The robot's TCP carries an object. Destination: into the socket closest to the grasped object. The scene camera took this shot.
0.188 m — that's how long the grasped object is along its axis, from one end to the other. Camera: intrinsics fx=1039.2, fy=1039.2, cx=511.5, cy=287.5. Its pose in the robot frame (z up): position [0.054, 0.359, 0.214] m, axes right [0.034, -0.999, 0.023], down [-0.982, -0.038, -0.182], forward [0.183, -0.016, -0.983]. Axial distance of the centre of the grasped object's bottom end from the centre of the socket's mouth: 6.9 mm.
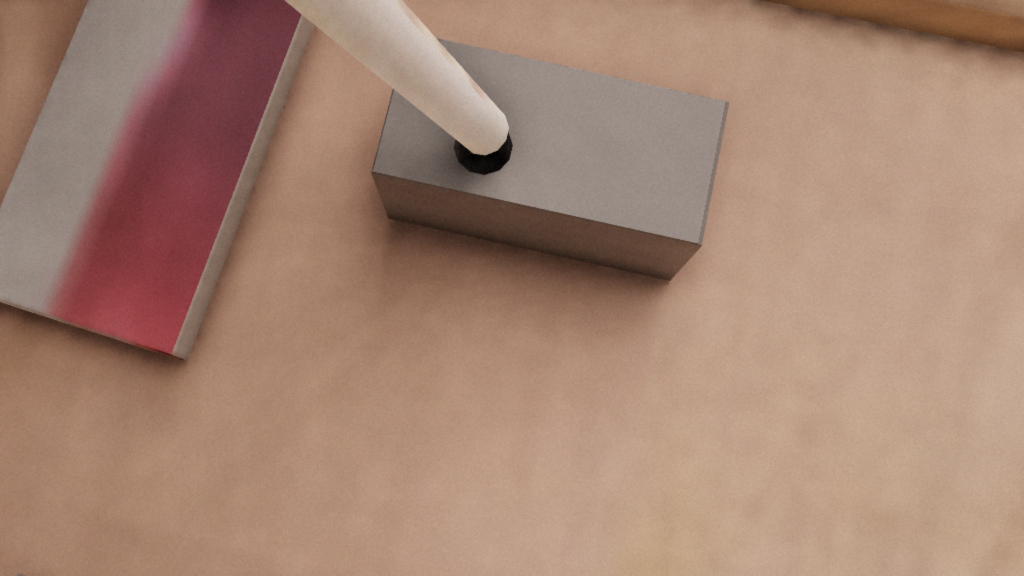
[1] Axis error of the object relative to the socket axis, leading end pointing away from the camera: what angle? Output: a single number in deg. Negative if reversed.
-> 0

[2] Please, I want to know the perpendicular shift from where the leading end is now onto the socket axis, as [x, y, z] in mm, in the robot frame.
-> [-0.4, 0.3, 0.0]

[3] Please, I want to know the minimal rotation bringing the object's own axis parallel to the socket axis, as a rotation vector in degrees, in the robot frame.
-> [19, 1, 0]

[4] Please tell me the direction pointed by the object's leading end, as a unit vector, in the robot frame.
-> [0.02, -0.32, -0.95]

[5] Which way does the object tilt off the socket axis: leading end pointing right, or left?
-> right
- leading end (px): (484, 130)
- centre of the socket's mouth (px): (483, 146)
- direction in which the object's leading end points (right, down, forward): [0.30, 0.16, 0.94]
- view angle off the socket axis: 18 degrees
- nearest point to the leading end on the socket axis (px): (483, 133)
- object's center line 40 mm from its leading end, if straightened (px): (483, 30)
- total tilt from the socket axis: 19 degrees
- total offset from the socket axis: 0.5 mm
